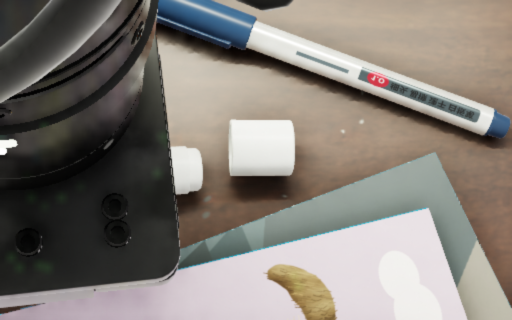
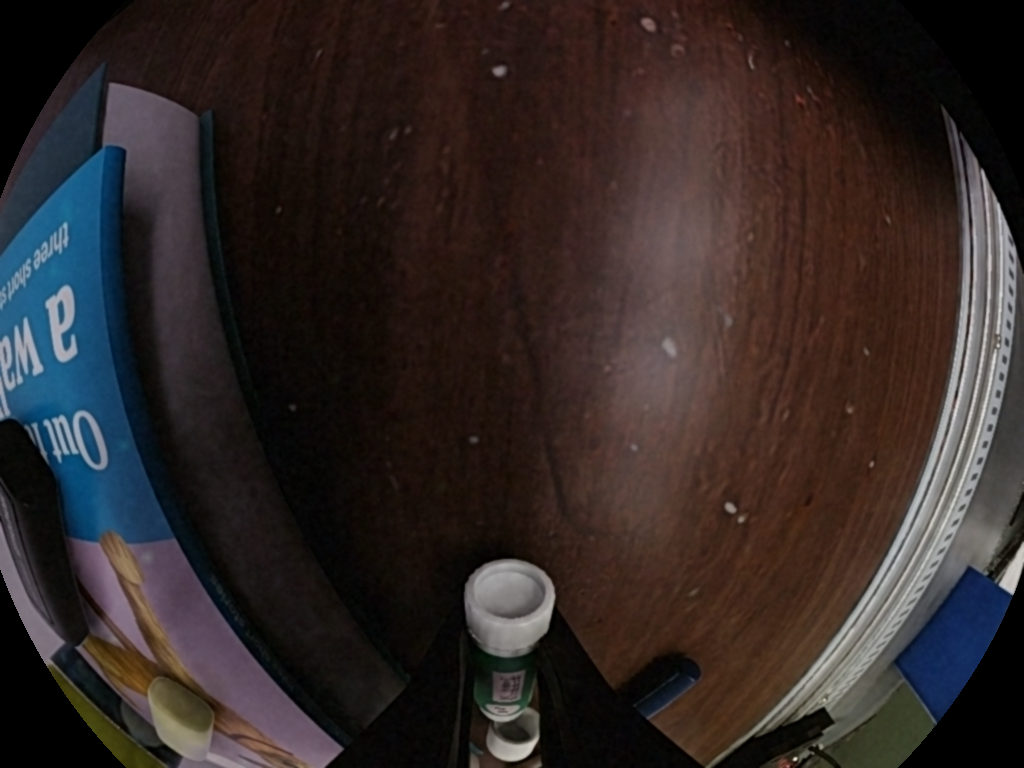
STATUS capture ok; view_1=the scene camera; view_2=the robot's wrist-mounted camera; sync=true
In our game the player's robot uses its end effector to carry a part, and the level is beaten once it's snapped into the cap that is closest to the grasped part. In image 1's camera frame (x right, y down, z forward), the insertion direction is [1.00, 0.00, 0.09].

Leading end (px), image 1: [198, 169]
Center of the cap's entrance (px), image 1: [230, 147]
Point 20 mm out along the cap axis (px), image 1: [172, 148]
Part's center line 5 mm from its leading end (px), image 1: [184, 170]
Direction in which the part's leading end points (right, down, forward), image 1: [0.97, -0.05, 0.25]
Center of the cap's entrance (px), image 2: [517, 723]
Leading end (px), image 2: [502, 704]
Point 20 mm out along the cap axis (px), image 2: [525, 701]
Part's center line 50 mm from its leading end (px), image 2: [506, 644]
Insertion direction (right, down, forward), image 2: [-0.13, 0.97, 0.23]
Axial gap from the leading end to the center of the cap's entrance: 10.9 mm
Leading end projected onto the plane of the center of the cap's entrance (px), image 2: [498, 716]
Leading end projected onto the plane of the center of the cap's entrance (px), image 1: [230, 169]
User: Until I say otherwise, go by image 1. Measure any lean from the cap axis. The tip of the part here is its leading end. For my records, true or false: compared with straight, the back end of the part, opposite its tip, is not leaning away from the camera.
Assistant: True
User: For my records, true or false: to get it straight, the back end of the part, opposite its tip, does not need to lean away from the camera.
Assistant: False
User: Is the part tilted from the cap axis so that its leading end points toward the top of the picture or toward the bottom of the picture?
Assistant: Up
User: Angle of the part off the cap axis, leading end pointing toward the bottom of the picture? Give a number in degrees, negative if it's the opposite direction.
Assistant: -2.6
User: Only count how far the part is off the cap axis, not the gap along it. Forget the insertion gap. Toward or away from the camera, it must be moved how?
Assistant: Toward the camera
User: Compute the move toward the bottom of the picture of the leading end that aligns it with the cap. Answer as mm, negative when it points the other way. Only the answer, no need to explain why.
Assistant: -7.4
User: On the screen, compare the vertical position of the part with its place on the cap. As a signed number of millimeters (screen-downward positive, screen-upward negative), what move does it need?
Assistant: -7.4 mm
